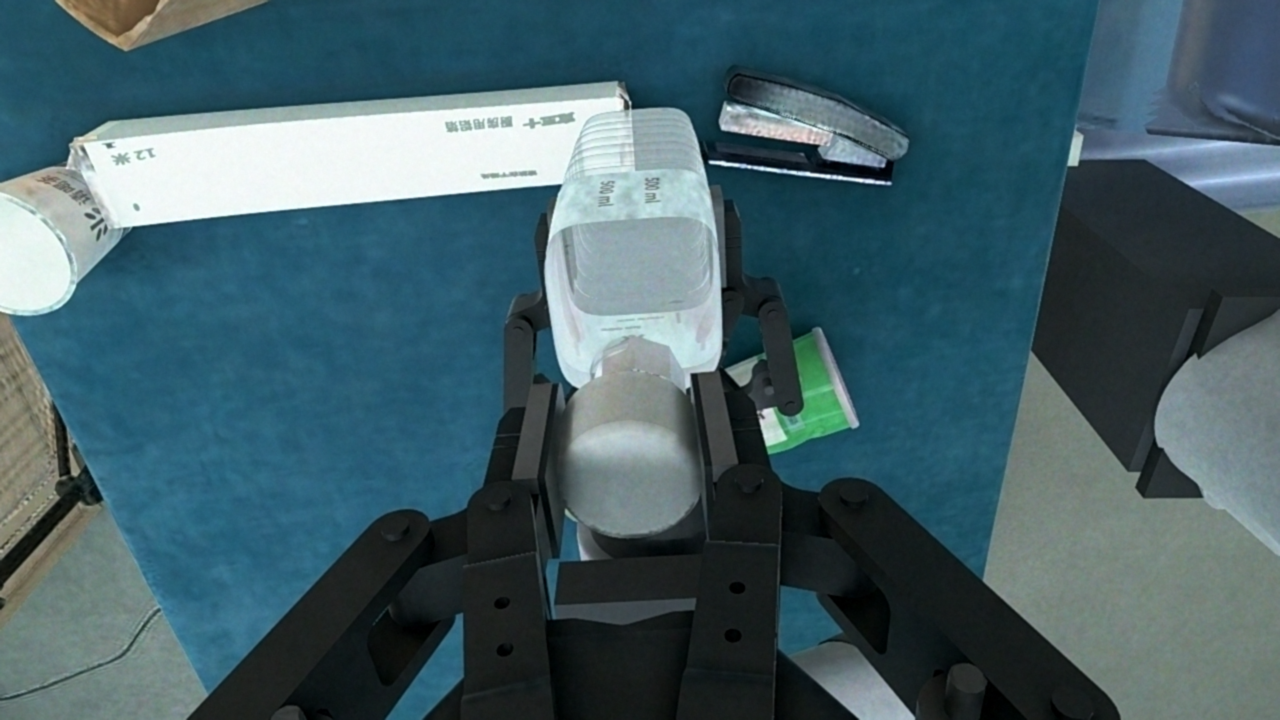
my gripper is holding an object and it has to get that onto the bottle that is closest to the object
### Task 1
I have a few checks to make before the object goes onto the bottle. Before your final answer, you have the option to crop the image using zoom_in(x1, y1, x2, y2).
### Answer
zoom_in(400, 170, 770, 540)
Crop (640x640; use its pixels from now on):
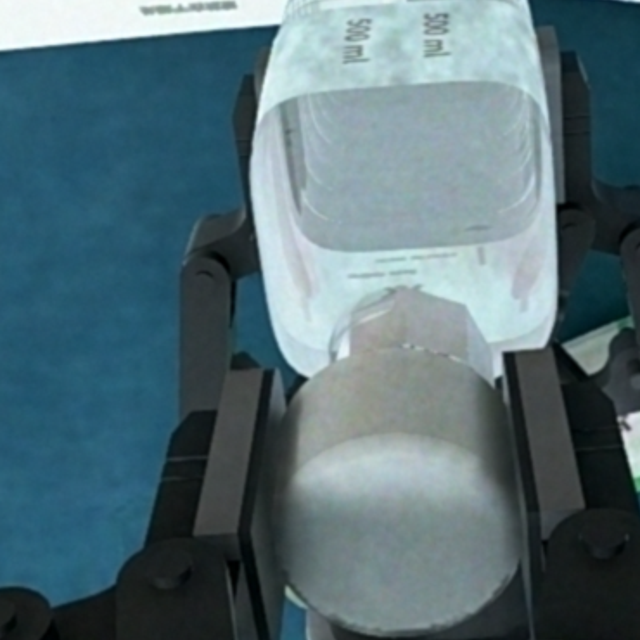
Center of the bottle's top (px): (412, 415)
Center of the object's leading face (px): (397, 447)
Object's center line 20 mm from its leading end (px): (397, 542)
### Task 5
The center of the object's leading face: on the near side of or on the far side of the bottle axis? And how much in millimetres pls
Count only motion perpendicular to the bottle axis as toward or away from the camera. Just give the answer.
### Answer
Near side, 14 mm
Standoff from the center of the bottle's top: 29 mm
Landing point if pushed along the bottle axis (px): (400, 337)
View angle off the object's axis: 36 deg
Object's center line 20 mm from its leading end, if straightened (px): (394, 542)
